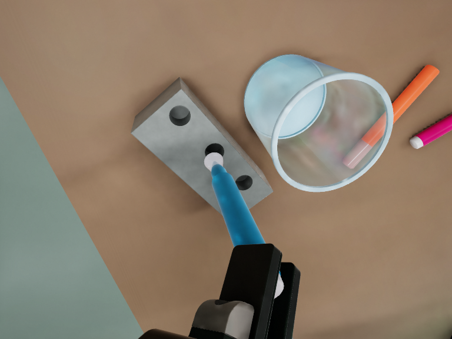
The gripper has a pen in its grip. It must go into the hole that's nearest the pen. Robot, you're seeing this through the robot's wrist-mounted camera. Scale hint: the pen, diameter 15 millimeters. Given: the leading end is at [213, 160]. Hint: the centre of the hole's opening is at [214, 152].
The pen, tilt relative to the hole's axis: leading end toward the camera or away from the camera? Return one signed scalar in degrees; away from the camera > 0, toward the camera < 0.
2

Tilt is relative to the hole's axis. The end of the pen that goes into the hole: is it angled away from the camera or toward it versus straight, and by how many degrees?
Away from the camera, 2°

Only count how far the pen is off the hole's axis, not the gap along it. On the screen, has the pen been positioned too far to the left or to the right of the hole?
It has been positioned too far to the left.

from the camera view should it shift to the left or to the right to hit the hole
to the right

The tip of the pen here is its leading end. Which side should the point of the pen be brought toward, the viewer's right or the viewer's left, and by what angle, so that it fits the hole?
The viewer's right, 3°

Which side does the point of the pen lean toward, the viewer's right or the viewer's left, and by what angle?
The viewer's left, 3°

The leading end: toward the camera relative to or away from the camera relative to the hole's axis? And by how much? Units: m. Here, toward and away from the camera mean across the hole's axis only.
toward, 0.0077 m

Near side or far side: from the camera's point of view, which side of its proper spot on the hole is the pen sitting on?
Near side

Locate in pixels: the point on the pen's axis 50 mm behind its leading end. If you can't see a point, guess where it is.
[227, 193]

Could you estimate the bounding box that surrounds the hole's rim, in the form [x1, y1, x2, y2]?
[204, 143, 224, 160]

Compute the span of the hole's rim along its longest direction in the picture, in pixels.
20 px

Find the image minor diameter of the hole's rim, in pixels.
17 px

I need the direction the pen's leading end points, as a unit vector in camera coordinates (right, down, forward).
[-0.22, -0.45, 0.87]

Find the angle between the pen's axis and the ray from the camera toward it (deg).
27°

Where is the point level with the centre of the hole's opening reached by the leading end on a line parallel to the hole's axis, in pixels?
[208, 145]

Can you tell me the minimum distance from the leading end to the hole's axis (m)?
0.0083 m
